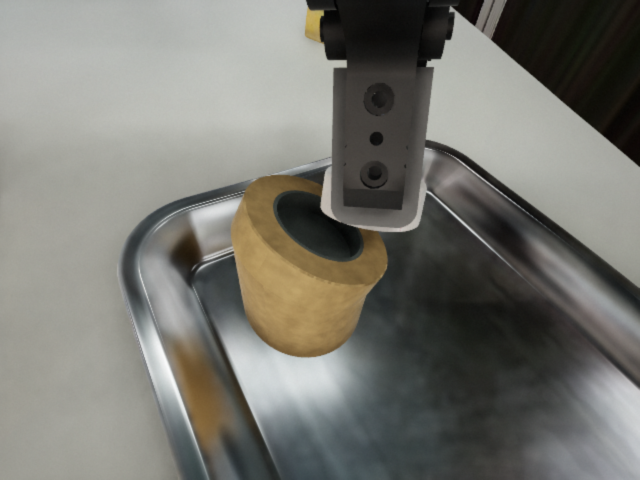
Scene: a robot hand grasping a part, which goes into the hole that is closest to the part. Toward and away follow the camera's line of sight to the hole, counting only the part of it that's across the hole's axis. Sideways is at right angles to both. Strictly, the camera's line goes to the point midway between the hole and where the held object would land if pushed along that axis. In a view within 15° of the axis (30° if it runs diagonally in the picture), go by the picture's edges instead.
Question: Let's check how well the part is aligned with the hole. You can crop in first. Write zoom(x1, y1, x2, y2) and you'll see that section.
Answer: zoom(250, 160, 470, 380)
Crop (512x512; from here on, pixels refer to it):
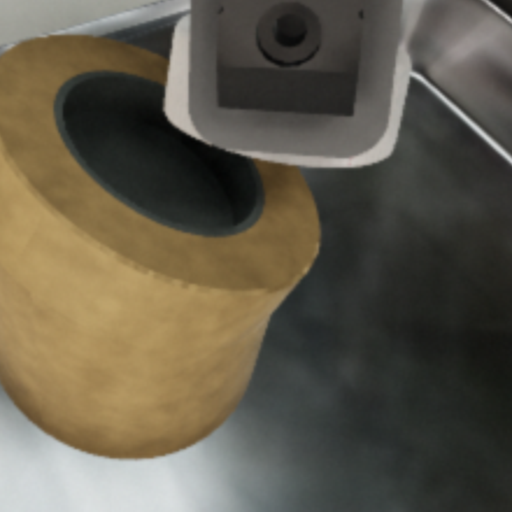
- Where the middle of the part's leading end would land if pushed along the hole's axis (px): (220, 204)

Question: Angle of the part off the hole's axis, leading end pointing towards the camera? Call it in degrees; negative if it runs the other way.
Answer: 7.9

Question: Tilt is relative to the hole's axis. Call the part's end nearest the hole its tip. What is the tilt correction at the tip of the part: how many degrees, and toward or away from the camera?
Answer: 7.9° away from the camera

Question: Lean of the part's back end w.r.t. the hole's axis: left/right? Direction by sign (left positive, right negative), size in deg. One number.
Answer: 23.5

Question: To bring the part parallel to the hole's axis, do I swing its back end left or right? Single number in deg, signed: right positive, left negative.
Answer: 23.5
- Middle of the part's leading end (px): (278, 123)

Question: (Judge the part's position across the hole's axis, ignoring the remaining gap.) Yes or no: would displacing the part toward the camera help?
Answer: No

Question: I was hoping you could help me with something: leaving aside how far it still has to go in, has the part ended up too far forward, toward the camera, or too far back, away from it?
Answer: forward
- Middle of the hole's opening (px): (164, 147)
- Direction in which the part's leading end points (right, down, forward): [-0.12, 0.92, 0.38]

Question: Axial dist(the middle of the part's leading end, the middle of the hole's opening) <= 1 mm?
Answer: No
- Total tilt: 24.8°
